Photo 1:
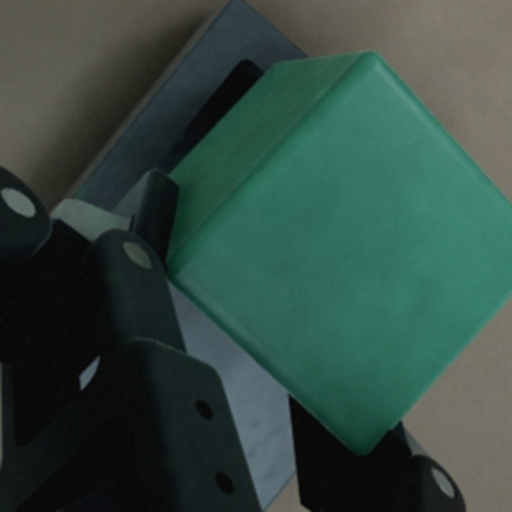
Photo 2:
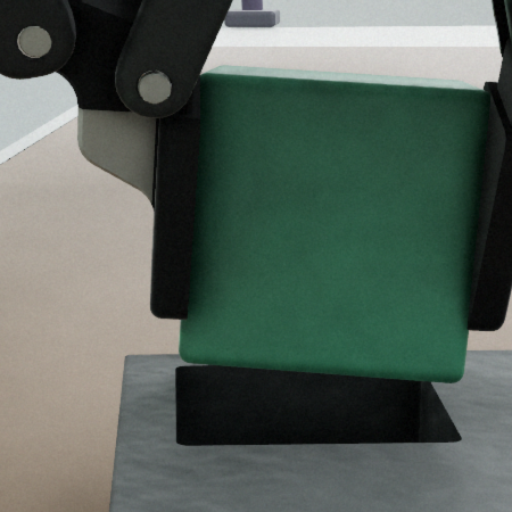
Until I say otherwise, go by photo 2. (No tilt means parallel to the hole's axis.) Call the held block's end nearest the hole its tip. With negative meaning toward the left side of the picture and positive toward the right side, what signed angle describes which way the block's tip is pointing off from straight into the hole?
-4°

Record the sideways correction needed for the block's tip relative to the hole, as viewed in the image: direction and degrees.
Right, 4°

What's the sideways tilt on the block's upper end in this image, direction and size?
Right, 4°

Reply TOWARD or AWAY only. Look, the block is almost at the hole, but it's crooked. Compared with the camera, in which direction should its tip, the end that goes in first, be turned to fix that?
AWAY

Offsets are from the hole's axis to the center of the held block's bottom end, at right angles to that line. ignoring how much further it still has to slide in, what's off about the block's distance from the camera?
it's too far

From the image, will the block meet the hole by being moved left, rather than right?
Yes

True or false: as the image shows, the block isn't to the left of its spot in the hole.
True
